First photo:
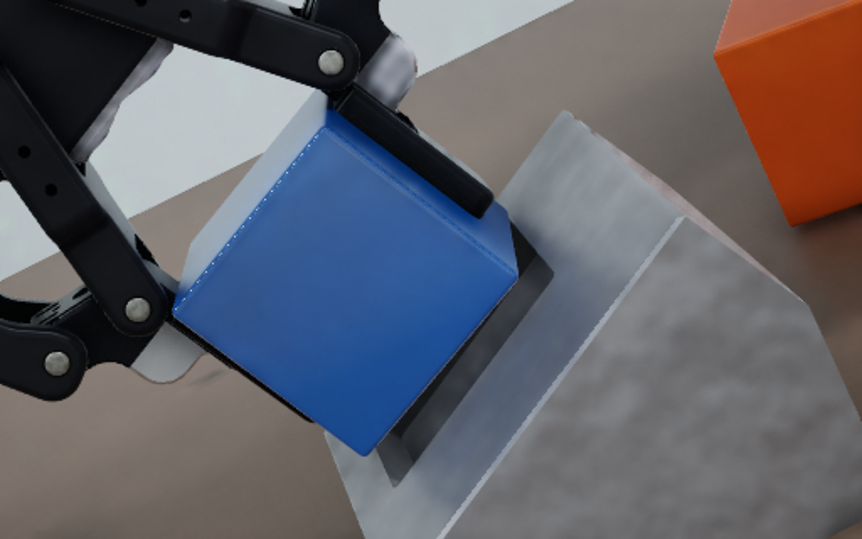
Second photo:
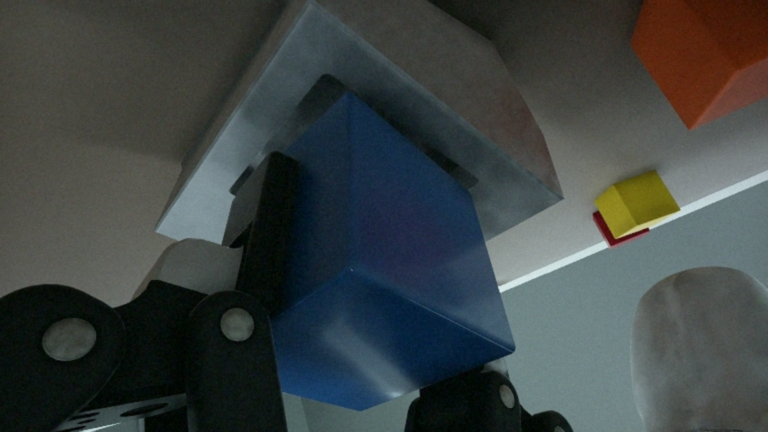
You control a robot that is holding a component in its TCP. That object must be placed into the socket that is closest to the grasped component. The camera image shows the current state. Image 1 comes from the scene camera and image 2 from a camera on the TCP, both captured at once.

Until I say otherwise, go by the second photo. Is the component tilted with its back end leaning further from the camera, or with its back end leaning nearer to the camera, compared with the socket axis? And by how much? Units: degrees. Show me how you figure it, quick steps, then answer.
If it were straight, the component would be seen about 48° from end-on
It's seen about 45° from end-on
Its back end leans 48 - 45 = 3° nearer to the camera, so its leading end points further from the camera
Final answer: 3° nearer

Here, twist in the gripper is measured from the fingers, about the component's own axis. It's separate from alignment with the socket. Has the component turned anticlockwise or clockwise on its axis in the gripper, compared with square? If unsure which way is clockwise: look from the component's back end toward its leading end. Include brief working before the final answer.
Across its leading end, its midline runs from (283, 149) to (409, 231)
Square in the fingers, that would run from (276, 156) to (416, 226)
So it's rolled about 7° clockwise
Final answer: clockwise

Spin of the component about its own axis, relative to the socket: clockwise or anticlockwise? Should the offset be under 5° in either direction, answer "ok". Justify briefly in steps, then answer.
Across its leading end, its midline runs from (283, 149) to (409, 231)
Matched to the socket, that would run from (277, 155) to (415, 227)
So it's rolled about 7° clockwise
Final answer: clockwise

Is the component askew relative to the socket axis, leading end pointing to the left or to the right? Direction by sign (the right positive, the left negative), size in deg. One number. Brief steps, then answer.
Leading end at (353, 195)
30 mm back along its center line: (355, 284)
If it were straight, that would be at (344, 287)
The difference has a component of 10.5 px to the right
At about 4.16 px/mm, that's 10.5 / 4.16 = 2.5 mm
Its back end leans asin(2.5 / 30) = 5° that way, so its leading end points to the left
Final answer: -5
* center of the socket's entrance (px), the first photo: (451, 345)
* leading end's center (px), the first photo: (440, 332)
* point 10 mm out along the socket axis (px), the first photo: (413, 319)
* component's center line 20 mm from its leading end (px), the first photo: (364, 274)
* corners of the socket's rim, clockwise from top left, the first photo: (503, 212), (555, 274), (394, 490), (357, 408)
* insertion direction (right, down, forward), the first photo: [0.79, 0.55, 0.28]
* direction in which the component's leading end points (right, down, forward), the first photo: [0.78, 0.60, 0.19]
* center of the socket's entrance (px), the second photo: (350, 186)
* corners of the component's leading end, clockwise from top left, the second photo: (230, 199), (349, 86), (472, 191), (356, 264)
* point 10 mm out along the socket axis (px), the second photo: (348, 212)
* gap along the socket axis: 3.4 mm
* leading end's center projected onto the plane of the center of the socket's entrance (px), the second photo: (354, 186)
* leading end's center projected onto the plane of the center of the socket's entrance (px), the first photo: (453, 341)
